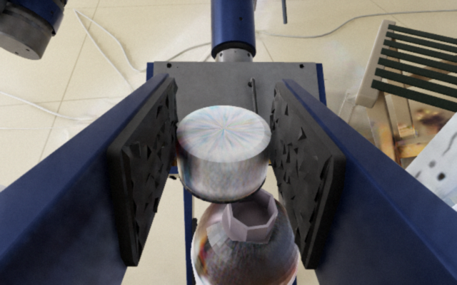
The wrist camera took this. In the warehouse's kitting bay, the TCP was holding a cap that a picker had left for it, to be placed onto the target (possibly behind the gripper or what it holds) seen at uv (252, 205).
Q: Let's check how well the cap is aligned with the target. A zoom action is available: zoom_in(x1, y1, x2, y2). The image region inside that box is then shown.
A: zoom_in(60, 15, 330, 285)
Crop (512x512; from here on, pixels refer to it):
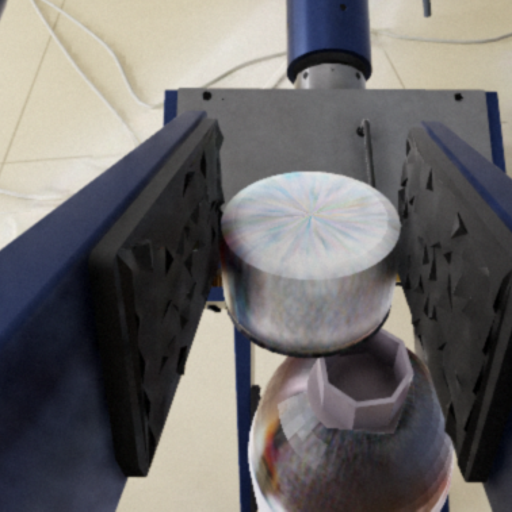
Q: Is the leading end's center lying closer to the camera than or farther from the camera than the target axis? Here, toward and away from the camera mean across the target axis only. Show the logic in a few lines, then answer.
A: Leading end at (308, 291), target at (365, 362)
Gap along the axis ≈ 46.3 mm
Pushed straight on, it lands at (306, 398)
Its miss has a component of 43.1 px closer to the camera
Scale that way ≈ 3.42 px/mm
Offset = 43.1 / 3.42 = 12.6 mm
Answer: Closer
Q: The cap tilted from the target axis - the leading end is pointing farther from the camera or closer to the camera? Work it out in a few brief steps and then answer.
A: If it were straight, the cap would be seen about 37° from end-on
It's seen about 45° from end-on
Its back end leans 45 - 37 = 8° farther from the camera, so its leading end points closer to the camera
Answer: Closer
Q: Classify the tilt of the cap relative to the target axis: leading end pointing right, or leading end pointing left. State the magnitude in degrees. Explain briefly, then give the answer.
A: Leading end at (308, 291)
10 mm back along its center line: (309, 251)
If it were straight, that would be at (309, 257)
The difference has a component of 1.0 px left
At about 5.56 px/mm, that's 1.0 / 5.56 = 0.2 mm
Its back end leans asin(0.2 / 10) = 1° that way, so its leading end points right
Answer: 1° right
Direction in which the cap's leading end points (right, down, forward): [-0.03, 0.77, 0.63]
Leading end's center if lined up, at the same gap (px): (386, 251)
